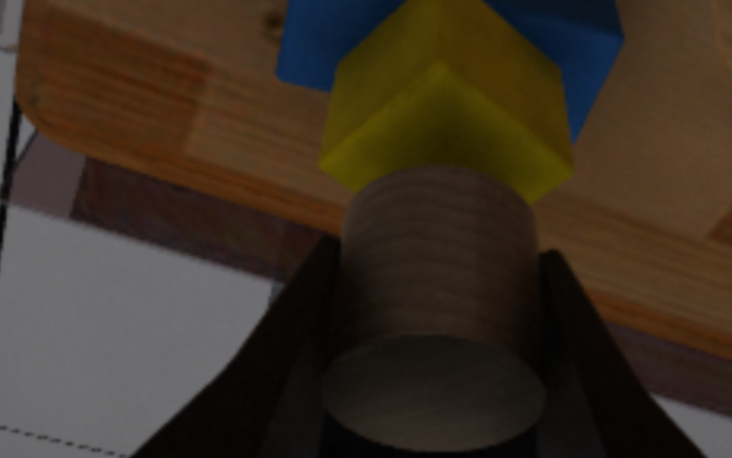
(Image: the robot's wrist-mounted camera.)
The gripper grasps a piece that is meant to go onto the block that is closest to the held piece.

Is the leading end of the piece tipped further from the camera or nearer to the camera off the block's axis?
Nearer
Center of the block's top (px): (446, 172)
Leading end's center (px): (439, 231)
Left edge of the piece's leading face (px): (343, 227)
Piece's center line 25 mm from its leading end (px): (433, 372)
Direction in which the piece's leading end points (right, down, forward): [0.05, -0.69, 0.72]
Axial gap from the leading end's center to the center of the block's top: 14.0 mm
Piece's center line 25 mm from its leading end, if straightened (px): (435, 364)
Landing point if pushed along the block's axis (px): (441, 171)
